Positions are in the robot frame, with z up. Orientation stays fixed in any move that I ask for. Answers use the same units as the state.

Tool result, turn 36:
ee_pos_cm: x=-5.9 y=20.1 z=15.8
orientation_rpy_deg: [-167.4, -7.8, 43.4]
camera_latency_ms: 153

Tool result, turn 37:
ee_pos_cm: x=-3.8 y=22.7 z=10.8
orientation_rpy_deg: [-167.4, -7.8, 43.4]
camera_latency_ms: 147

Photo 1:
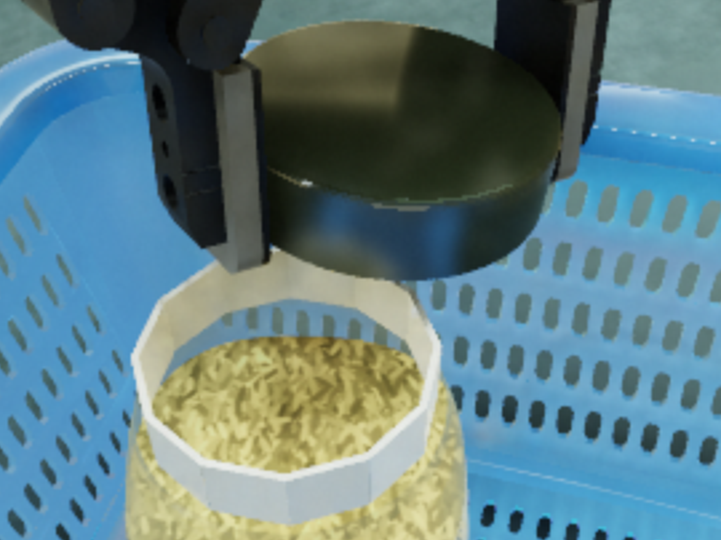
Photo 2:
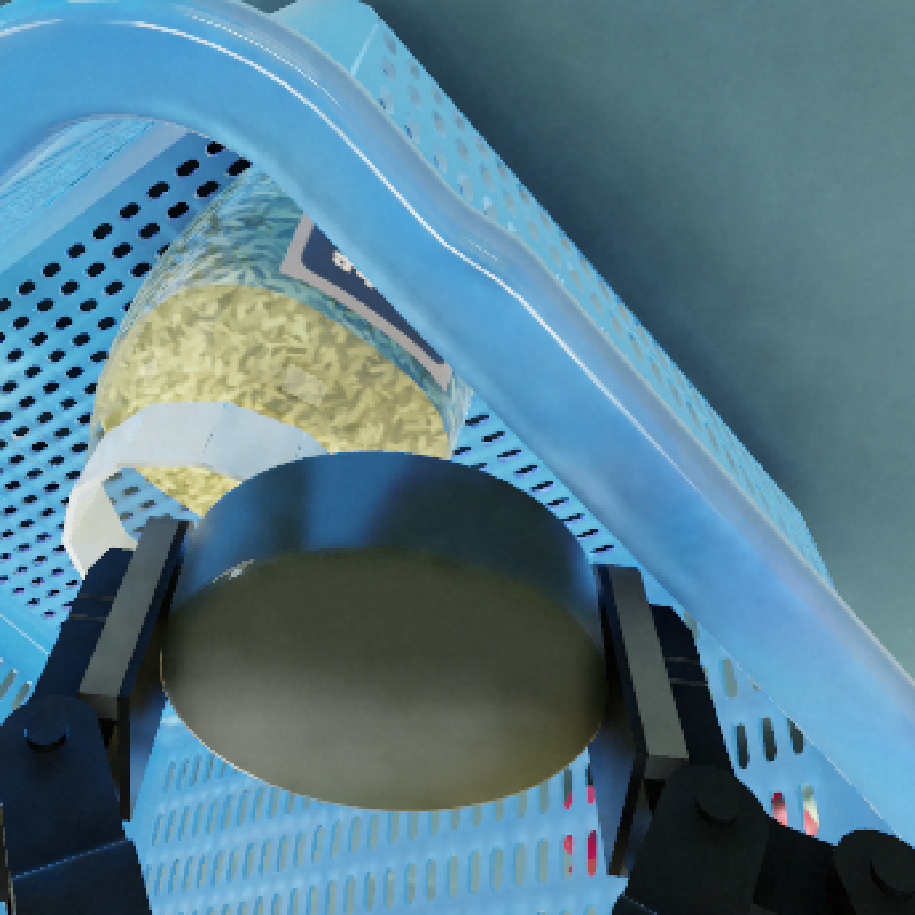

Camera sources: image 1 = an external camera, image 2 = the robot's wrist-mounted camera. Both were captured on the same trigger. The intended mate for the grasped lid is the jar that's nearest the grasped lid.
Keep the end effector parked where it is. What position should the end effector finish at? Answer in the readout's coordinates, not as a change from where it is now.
x=-3.8 y=22.7 z=10.8

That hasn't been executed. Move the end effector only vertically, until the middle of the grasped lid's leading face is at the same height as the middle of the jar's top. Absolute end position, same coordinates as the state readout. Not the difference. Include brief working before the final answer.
Now at x=-3.8 y=22.7 z=10.8
Move by x=0.0 y=0.0 z=-1.1
x: -3.8 + 0.0 = -3.8
y: 22.7 + 0.0 = 22.7
z: 10.8 - 1.1 = 9.7
Answer: x=-3.8 y=22.7 z=9.7

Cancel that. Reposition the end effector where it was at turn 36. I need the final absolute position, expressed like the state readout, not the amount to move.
x=-5.9 y=20.1 z=15.8
